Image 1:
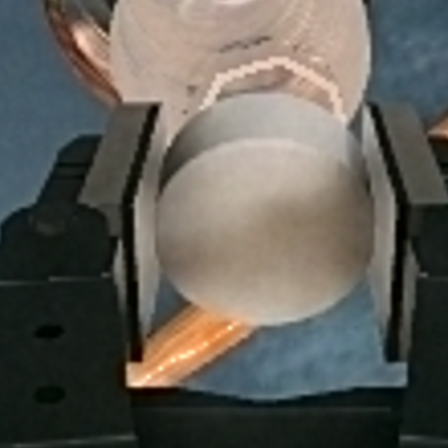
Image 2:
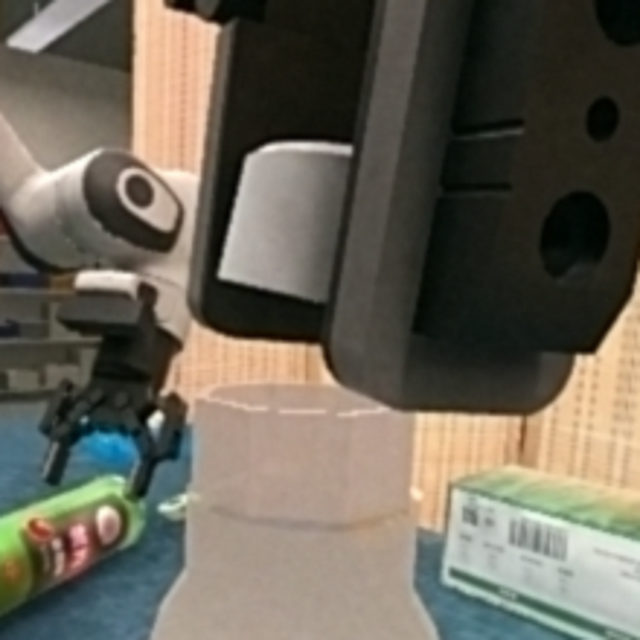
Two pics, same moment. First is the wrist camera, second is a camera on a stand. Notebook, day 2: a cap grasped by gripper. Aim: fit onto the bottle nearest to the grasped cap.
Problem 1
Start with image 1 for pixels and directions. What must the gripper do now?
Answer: Tilt the cap's tail end 8 deg right and 9 deg closer to the camera, pivoting on its leading end. Shift the cap 3.2 mm right and 3.9 mm closer to the camera. Then guide it straight on.
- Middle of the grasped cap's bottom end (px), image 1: (264, 186)
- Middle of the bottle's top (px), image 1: (270, 135)
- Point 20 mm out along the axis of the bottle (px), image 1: (285, 179)
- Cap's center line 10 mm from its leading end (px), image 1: (264, 224)
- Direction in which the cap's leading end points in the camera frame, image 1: [0.01, -0.53, 0.85]
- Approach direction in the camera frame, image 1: [-0.08, -0.36, 0.93]
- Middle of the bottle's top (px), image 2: (302, 395)
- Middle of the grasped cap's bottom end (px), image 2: (351, 309)
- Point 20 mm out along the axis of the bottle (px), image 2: (310, 214)
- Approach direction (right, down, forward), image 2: [-0.03, 0.99, 0.12]
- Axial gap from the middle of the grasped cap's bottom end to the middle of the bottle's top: 9.8 mm
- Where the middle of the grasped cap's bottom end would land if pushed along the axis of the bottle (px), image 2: (347, 396)
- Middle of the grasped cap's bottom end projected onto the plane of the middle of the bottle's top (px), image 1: (258, 164)
